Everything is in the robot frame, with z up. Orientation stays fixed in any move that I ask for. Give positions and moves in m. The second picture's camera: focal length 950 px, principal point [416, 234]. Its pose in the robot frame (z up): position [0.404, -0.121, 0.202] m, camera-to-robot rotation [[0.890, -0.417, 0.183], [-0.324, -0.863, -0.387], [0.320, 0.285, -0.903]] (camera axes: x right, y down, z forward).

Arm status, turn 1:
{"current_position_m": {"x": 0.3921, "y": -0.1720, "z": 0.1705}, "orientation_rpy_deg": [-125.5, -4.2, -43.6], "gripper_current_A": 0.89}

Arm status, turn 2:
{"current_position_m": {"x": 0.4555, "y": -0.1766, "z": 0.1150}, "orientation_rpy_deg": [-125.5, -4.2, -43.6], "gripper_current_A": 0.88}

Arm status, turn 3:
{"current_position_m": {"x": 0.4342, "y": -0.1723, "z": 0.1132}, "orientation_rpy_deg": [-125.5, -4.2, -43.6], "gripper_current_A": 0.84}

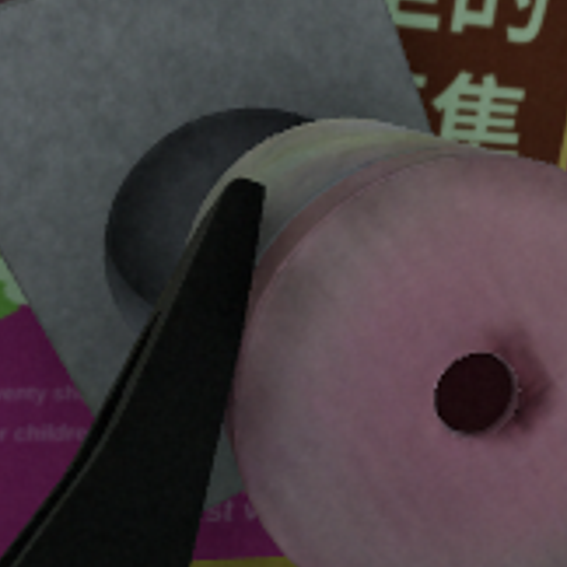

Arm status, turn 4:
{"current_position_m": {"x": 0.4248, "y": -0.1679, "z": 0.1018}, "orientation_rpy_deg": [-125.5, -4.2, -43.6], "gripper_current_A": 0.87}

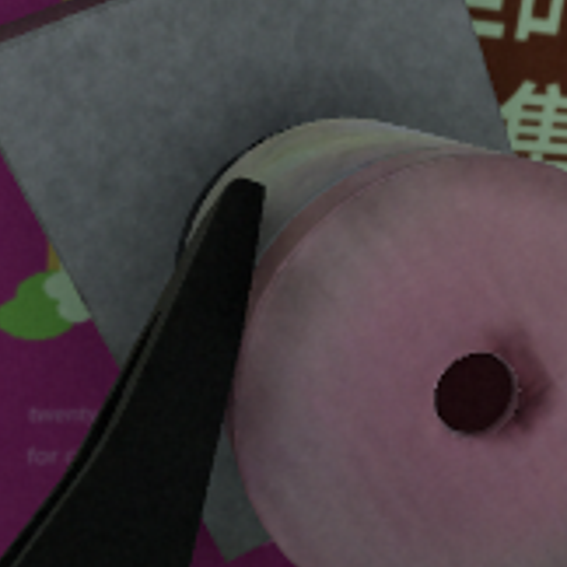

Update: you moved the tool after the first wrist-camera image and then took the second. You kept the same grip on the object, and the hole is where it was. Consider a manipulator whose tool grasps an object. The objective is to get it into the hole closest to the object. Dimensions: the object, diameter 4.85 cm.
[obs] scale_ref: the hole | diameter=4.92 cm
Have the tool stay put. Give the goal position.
{"x": 0.4248, "y": -0.1679, "z": 0.1018}
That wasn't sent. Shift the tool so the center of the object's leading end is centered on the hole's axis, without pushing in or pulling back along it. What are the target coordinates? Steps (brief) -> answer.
Now at {"x": 0.4248, "y": -0.1679, "z": 0.1018}
Move by {"x": -0.0005, "y": -0.0032, "z": 0.0000}
x: 0.4248 - 0.0005 = 0.4243
y: -0.1679 - 0.0032 = -0.1711
z: 0.1018 + 0.0000 = 0.1018
Answer: {"x": 0.4243, "y": -0.1711, "z": 0.1018}
